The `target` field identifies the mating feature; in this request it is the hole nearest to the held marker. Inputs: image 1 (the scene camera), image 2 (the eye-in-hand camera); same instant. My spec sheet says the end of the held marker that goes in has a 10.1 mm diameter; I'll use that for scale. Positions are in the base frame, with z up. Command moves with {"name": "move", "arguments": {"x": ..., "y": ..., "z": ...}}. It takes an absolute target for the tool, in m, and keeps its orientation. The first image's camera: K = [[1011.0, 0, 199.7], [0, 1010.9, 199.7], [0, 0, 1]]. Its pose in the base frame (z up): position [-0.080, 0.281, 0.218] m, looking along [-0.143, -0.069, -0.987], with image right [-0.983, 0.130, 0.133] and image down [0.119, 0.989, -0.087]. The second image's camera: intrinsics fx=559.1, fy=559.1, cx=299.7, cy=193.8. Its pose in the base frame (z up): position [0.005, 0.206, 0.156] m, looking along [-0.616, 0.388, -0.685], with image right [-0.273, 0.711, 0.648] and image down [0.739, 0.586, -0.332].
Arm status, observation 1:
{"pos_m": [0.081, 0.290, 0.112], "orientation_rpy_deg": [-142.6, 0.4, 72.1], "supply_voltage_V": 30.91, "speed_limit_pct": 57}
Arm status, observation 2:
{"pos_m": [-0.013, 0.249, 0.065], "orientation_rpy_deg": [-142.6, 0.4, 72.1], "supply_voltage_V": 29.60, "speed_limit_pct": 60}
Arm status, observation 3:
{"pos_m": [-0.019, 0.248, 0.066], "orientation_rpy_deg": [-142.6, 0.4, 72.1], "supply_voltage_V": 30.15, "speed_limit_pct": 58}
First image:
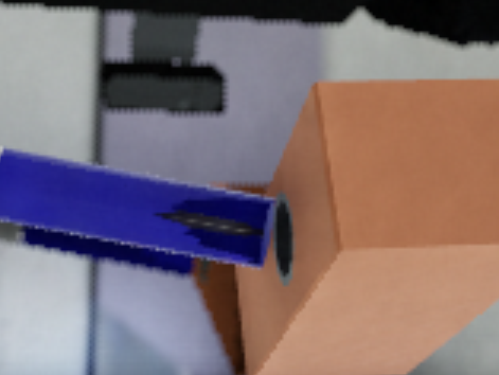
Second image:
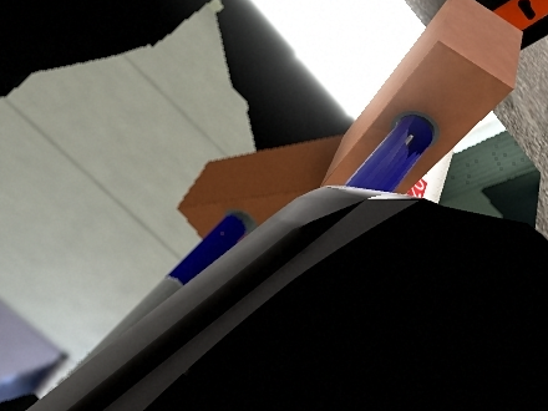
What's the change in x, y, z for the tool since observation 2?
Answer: [-0.006, -0.001, 0.001]
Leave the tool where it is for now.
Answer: {"name": "move", "arguments": {"x": -0.019, "y": 0.248, "z": 0.066}}
